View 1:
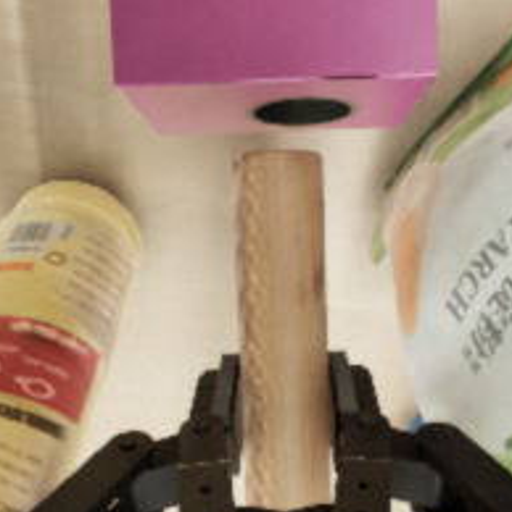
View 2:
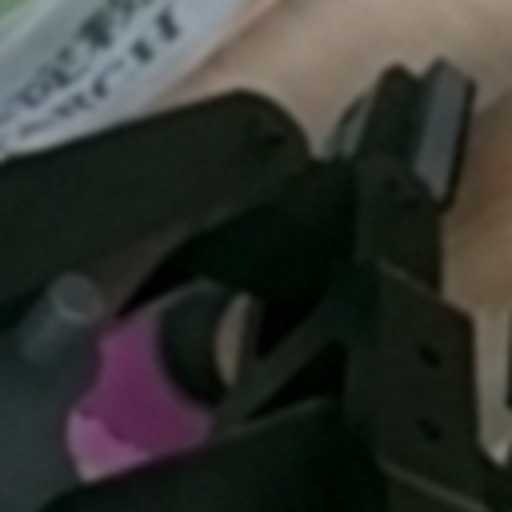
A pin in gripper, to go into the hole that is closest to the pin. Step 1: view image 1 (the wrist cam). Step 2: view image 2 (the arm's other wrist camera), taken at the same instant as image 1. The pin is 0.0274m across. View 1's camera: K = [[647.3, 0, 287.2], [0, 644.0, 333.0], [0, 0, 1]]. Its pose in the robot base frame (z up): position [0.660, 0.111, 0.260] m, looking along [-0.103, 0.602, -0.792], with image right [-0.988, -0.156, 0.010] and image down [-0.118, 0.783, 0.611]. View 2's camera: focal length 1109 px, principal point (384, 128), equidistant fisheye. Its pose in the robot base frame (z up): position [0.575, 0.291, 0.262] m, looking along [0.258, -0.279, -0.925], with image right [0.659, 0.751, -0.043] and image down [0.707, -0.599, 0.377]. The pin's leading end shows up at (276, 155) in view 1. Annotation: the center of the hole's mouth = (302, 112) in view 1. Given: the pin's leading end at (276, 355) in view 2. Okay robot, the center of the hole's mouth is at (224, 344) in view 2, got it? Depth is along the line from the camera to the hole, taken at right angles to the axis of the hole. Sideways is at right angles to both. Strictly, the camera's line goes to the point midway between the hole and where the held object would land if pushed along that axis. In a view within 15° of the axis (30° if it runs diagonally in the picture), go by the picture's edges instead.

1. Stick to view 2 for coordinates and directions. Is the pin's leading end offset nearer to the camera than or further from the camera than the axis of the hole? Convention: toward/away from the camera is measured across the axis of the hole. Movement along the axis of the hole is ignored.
Further
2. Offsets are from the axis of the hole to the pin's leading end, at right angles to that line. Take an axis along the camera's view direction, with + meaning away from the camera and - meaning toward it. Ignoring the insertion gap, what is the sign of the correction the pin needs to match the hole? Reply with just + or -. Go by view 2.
-
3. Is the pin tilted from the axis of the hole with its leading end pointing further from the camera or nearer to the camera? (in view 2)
Nearer
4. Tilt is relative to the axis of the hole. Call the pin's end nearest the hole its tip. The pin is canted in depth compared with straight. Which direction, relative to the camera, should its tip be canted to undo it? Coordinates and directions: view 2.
Away from the camera
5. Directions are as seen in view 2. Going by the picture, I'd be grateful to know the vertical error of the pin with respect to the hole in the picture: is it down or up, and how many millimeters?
Down, 7.4 mm
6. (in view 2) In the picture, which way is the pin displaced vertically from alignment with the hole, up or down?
Down
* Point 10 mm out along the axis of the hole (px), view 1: (303, 146)
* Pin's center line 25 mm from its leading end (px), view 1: (279, 239)
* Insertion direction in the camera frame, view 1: [-0.04, -1.00, -0.07]
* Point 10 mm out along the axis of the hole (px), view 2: (242, 333)
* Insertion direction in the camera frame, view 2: [-0.48, 0.39, 0.78]
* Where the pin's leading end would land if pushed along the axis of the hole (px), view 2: (253, 368)
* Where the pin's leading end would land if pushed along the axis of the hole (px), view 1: (275, 113)
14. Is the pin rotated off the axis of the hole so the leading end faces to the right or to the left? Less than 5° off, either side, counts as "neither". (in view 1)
neither
